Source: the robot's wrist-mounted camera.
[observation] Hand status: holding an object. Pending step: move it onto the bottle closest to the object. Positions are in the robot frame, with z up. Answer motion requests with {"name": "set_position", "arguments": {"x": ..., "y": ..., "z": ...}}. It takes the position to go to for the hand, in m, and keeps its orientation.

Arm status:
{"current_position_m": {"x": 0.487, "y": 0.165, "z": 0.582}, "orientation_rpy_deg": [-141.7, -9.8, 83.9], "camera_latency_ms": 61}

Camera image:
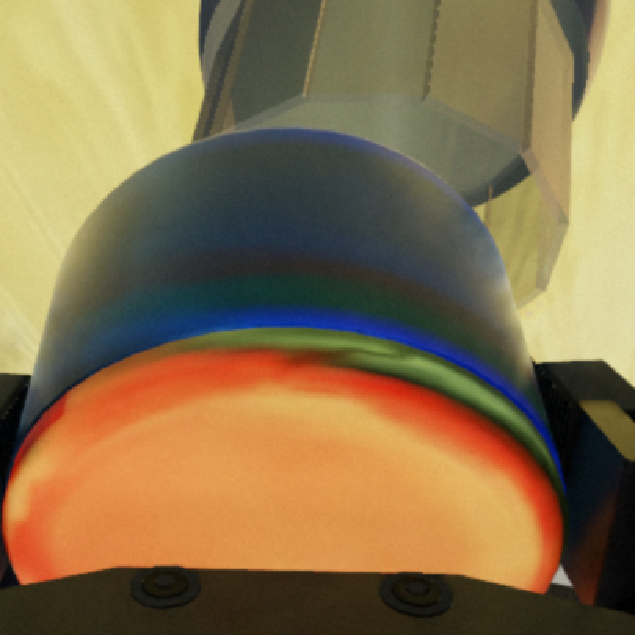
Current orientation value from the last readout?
[-141.7, -9.8, 83.9]

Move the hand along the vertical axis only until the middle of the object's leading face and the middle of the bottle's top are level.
{"name": "set_position", "arguments": {"x": 0.487, "y": 0.165, "z": 0.565}}

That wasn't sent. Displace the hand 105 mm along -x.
{"name": "set_position", "arguments": {"x": 0.382, "y": 0.165, "z": 0.582}}
